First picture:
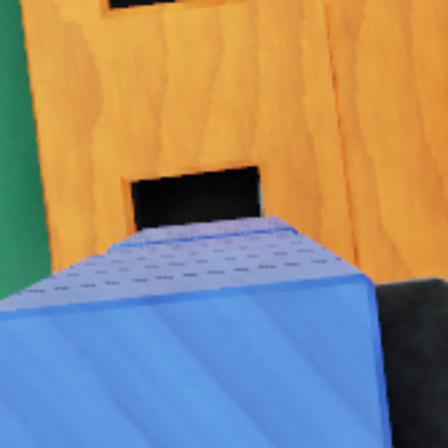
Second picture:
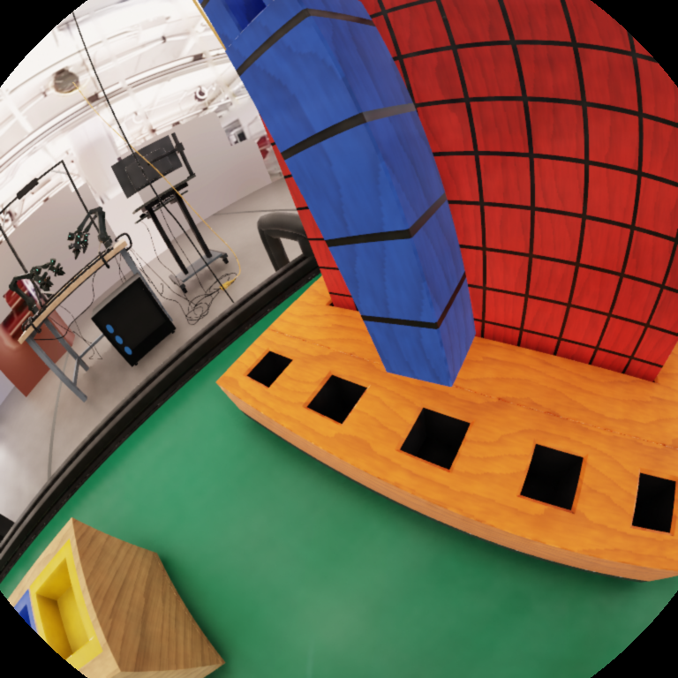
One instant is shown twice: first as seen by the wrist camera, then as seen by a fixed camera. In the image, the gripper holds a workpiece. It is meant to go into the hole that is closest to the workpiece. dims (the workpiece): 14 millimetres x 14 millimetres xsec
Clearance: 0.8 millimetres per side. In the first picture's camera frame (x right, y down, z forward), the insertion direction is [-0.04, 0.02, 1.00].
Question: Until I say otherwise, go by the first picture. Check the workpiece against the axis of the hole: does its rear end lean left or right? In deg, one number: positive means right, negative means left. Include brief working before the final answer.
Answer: Leading end at (216, 291)
50 mm back along its center line: (212, 324)
If it were straight, that would be at (229, 417)
The difference has a component of 16.4 px left
At about 12.89 px/mm, that's 16.4 / 12.89 = 1.3 mm
Its rear end leans asin(1.3 / 50) = 1° that way, so its leading end points right
Answer: -1
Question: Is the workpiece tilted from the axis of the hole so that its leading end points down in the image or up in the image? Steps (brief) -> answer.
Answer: Leading end at (216, 291)
50 mm back along its center line: (212, 324)
If it were straight, that would be at (229, 417)
The difference has a component of 91.1 px up in the image
At about 12.94 px/mm, that's 91.1 / 12.94 = 7.0 mm
Its rear end leans asin(7.0 / 50) = 8° that way, so its leading end points down in the image
Answer: down
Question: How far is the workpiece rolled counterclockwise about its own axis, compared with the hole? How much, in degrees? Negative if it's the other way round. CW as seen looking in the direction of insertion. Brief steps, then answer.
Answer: Across its leading end, its midline runs from (148, 298) to (284, 284)
Matched to the hole, that would run from (148, 300) to (284, 282)
So it's rolled about 1° clockwise
Answer: -1
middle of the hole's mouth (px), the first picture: (202, 239)
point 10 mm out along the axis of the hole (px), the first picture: (203, 254)
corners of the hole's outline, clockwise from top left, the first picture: (125, 179), (262, 161), (279, 299), (141, 316)
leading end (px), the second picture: (432, 353)
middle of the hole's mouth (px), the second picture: (435, 435)
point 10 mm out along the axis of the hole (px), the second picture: (434, 417)
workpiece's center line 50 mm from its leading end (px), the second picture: (324, 77)
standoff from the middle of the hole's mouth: 33.0 mm
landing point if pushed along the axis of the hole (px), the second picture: (437, 431)
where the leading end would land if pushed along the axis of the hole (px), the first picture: (211, 237)
